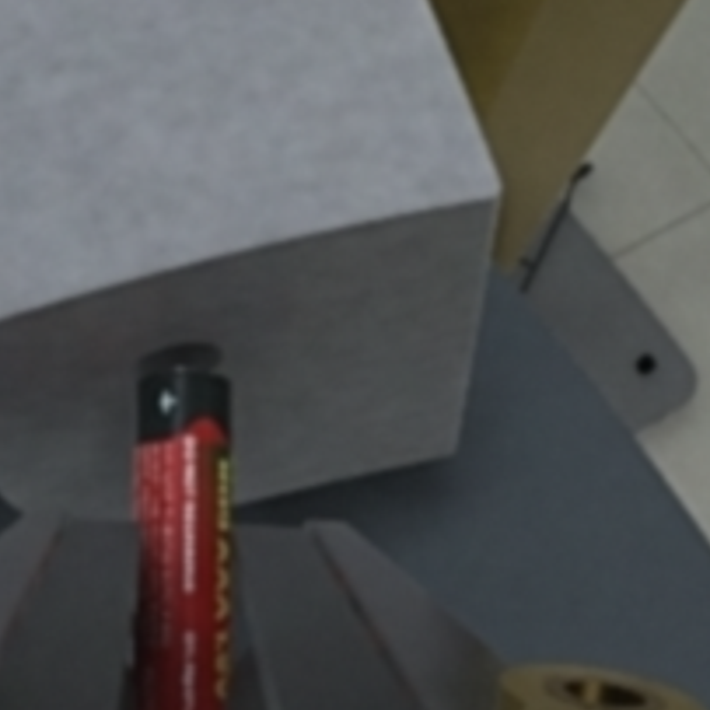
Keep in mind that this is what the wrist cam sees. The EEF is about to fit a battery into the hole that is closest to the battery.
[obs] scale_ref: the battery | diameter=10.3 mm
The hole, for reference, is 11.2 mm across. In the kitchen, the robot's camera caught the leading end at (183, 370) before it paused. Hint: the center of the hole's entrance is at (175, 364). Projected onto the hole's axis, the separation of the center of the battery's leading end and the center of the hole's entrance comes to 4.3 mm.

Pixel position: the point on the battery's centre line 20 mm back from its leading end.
(182, 555)
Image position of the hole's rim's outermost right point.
(224, 353)
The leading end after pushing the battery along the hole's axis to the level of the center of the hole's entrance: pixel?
(174, 335)
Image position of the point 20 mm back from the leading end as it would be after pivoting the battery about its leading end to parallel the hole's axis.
(228, 545)
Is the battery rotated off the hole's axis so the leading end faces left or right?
right
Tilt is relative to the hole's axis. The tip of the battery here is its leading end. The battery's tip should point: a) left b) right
a
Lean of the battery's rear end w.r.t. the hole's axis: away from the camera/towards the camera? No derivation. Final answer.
away
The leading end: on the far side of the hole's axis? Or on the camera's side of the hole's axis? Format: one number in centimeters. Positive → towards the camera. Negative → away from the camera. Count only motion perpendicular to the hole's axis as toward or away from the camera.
+0.81
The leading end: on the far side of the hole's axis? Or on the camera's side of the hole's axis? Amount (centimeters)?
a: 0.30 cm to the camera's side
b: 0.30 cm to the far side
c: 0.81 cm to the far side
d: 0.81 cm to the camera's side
d
